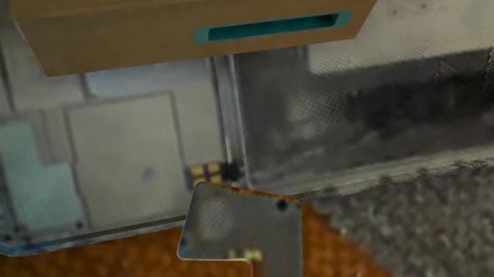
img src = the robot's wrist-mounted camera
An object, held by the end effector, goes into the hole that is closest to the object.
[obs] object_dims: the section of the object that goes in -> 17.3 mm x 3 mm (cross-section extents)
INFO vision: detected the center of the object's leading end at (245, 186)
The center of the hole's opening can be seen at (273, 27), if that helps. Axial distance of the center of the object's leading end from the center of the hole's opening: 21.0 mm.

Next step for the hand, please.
Swing the object's back end 12 degrees right and 4 degrees away from the camera, pivoting on its leading end. Turn it 6 degrees counterclockwise, as seen from its back end. Move the object 8.1 mm right and 4.1 mm towards the camera. Then slide it straight in.

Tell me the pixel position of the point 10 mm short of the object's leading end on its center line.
(242, 258)

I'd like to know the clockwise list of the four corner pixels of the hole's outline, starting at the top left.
(209, 28), (340, 13), (333, 26), (207, 41)

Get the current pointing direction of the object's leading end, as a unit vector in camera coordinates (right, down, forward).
[0.02, -0.95, 0.31]

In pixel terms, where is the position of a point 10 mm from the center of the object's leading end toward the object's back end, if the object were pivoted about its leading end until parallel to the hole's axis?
(258, 257)

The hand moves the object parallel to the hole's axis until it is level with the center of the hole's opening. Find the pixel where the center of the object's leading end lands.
(220, 48)
